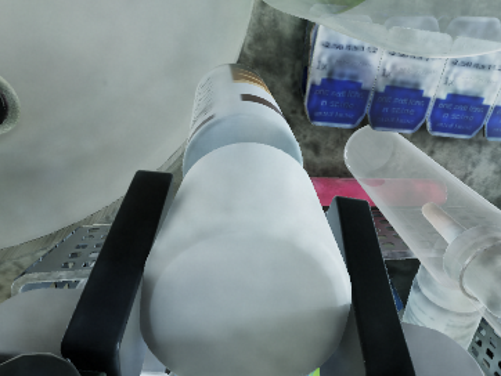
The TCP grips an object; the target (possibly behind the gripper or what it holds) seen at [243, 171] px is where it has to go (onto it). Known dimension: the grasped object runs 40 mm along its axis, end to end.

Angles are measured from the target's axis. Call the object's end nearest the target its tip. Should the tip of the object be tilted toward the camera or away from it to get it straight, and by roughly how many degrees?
Toward the camera, 7°
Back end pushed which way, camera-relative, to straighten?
Away from the camera.
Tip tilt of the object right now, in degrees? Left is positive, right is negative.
-4°
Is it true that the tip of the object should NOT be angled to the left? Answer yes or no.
no
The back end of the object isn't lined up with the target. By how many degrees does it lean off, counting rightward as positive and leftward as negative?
-4°
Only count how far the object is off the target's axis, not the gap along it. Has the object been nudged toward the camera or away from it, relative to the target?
Away from it
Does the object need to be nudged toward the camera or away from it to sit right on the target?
Toward it
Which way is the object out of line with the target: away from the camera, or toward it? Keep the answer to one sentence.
It is out of line away from the camera.
